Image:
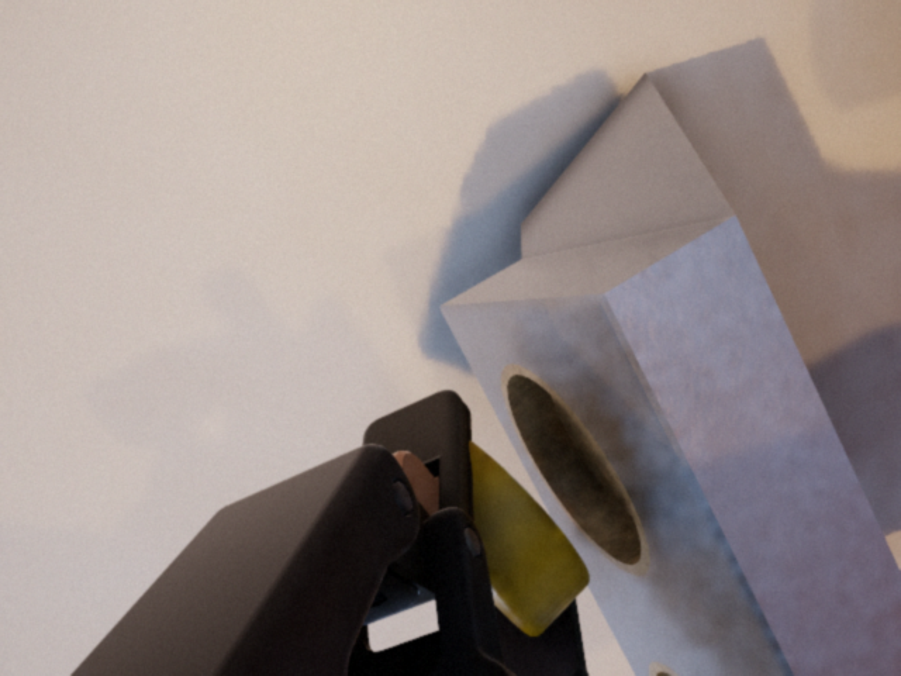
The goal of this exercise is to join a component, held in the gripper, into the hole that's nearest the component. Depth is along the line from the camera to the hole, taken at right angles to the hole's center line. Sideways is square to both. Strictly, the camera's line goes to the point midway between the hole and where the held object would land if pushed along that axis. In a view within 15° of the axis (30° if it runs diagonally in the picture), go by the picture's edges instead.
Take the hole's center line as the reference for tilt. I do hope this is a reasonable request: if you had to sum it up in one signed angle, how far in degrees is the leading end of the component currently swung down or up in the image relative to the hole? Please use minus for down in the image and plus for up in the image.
+11°
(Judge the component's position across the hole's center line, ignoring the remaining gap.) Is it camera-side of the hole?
No.
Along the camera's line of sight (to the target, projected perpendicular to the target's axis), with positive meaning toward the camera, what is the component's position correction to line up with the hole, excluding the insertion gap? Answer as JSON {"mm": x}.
{"mm": 7.2}
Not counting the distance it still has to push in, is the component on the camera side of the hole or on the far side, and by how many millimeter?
On the far side, 7.2 mm.
